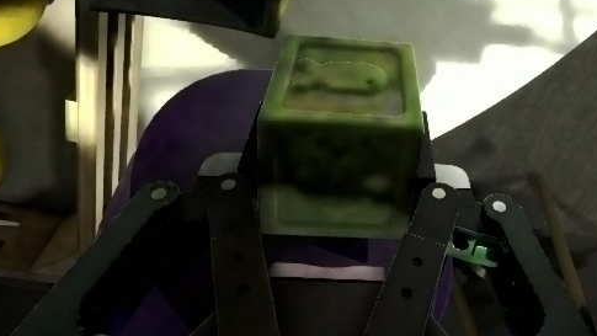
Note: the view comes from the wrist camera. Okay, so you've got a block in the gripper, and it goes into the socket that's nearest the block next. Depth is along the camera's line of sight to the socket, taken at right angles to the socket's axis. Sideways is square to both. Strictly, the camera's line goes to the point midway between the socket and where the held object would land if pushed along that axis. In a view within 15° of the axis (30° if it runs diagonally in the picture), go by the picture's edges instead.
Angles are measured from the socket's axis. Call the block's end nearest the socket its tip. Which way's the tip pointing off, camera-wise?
Away from the camera.
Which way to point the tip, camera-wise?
Toward the camera.
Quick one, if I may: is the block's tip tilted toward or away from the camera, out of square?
Away
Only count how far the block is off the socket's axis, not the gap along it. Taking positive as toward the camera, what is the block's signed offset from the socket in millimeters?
+4.4 mm
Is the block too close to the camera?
Yes.
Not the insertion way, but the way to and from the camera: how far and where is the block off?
4.4 mm too close to the camera
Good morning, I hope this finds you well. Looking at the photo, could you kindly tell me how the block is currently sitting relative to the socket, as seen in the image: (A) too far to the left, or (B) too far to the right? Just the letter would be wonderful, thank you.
B
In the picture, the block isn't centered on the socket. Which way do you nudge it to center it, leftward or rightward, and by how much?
Leftward, 6.6 mm
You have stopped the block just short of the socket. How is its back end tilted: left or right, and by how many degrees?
Left, 23°
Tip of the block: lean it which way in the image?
Left
